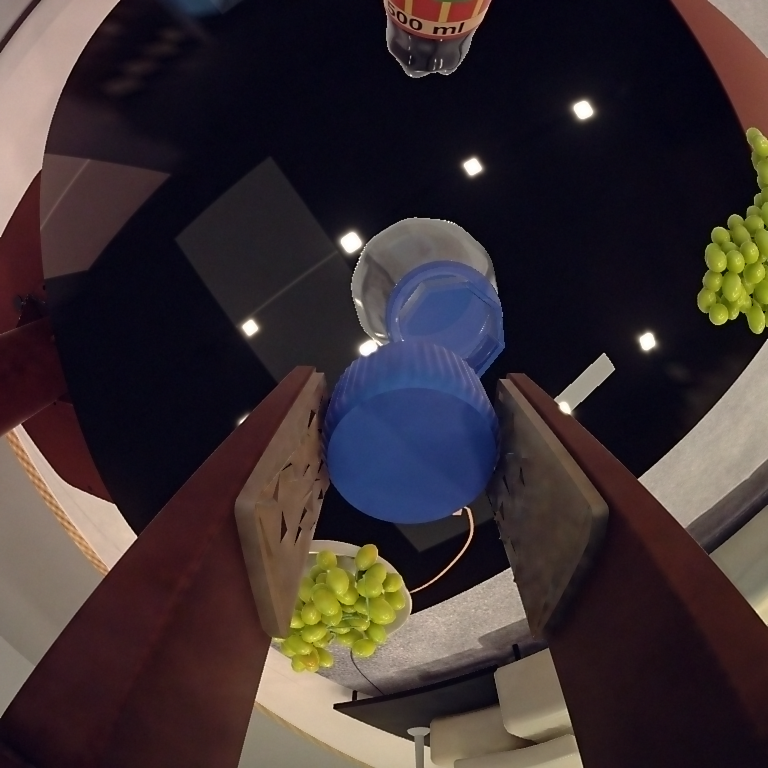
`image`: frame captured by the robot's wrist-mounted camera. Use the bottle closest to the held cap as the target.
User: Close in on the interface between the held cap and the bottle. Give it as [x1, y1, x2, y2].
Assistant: [290, 230, 580, 520]
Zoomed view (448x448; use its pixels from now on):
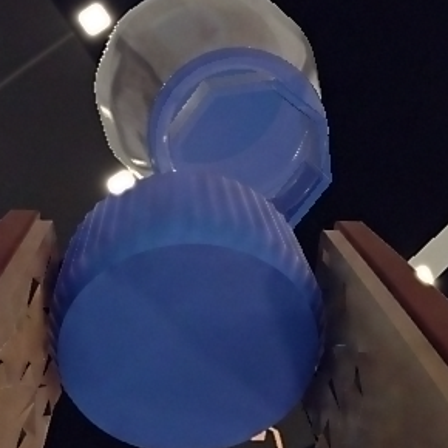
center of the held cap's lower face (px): (183,285)
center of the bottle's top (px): (253,161)
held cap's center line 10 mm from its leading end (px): (186,329)
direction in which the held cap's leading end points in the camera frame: [0.02, -0.43, 0.90]
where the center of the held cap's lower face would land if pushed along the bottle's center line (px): (179,236)

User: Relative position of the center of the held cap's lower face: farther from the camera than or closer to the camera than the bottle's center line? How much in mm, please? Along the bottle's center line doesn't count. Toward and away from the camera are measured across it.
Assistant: 7.8 mm farther

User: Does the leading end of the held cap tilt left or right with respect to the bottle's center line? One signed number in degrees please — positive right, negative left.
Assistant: 1

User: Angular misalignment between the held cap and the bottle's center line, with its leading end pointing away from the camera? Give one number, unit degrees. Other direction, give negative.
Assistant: -4
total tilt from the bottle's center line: 4°
